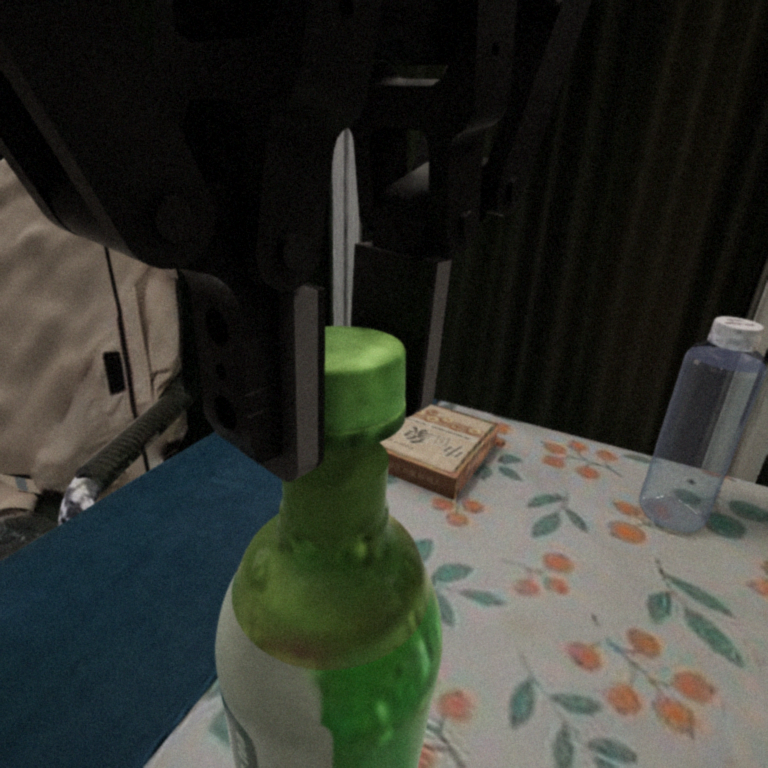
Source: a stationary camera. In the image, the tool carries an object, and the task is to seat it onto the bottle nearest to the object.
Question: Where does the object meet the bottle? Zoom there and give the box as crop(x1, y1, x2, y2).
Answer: crop(210, 280, 450, 520)
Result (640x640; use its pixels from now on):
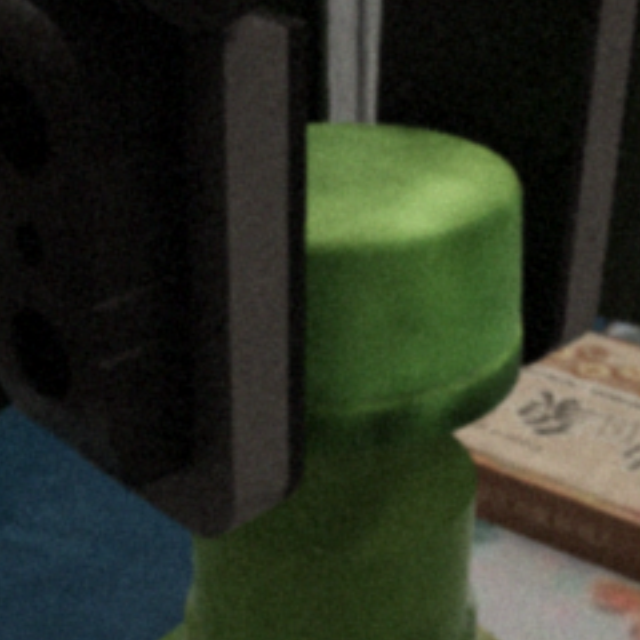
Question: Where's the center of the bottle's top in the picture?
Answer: (335,469)
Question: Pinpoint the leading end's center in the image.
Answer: (339,364)
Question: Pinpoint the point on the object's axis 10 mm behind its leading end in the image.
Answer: (336,253)
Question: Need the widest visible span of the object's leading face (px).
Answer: 367
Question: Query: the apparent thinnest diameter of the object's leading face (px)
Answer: 164
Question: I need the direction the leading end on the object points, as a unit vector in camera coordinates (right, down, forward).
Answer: [-0.01, 0.92, 0.39]
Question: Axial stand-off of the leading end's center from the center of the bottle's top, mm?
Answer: 11.8 mm
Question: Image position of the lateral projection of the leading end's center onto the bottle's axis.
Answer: (337,352)
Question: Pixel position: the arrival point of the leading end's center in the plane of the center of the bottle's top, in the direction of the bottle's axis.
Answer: (337,482)
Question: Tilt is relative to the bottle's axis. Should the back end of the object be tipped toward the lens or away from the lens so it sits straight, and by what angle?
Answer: Toward the lens, 3°
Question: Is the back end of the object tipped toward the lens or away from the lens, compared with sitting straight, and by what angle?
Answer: Away from the lens, 3°
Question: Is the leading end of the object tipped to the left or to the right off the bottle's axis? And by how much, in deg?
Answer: 2 deg right
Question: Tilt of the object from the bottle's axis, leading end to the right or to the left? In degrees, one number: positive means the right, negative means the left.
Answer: 2
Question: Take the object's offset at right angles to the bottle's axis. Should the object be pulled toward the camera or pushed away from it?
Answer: pushed
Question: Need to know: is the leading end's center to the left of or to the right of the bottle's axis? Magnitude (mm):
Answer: 0.2 mm right
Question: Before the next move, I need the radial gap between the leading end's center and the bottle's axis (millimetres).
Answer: 2.0
